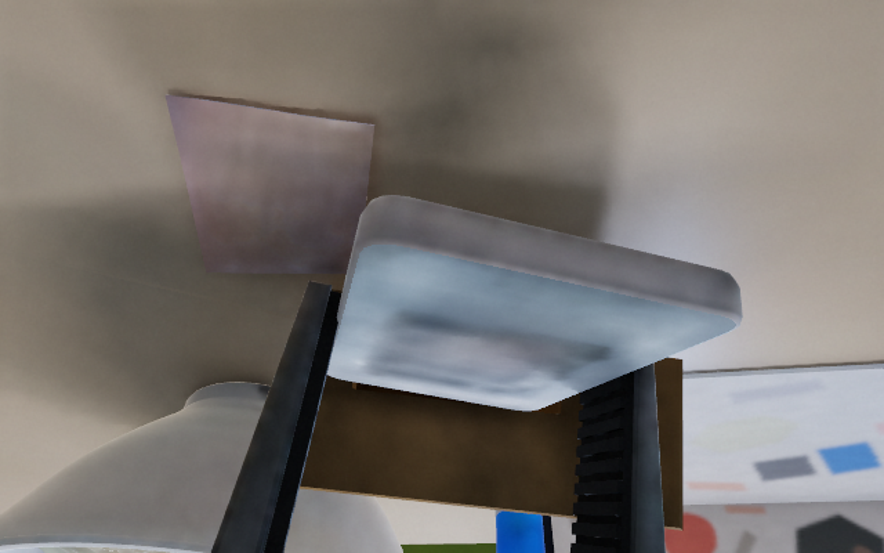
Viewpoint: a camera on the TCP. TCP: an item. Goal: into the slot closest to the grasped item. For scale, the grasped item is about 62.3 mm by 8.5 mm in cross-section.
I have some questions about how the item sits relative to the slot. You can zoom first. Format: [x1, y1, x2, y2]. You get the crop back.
[210, 103, 660, 553]
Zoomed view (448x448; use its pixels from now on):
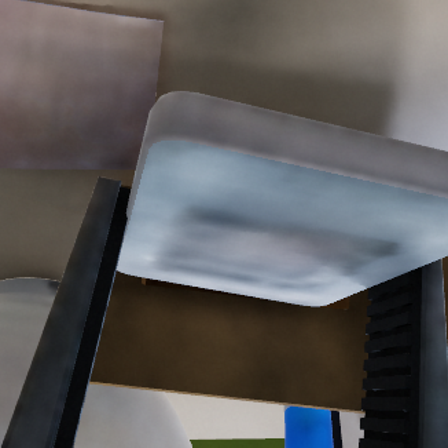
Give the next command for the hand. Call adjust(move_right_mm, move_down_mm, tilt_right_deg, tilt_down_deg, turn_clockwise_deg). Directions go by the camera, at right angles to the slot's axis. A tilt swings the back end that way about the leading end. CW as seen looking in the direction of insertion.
adjust(8.6, 0.7, -7, 7, -2)
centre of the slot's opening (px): [248, 281]
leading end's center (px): [221, 277]
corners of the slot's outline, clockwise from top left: [145, 252], [350, 278], [348, 310], [140, 284]
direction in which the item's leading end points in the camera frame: [-0.24, 0.36, 0.90]
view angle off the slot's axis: 9.3°
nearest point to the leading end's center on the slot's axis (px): [250, 280]
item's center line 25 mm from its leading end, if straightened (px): [230, 269]
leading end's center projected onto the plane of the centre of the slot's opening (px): [219, 278]
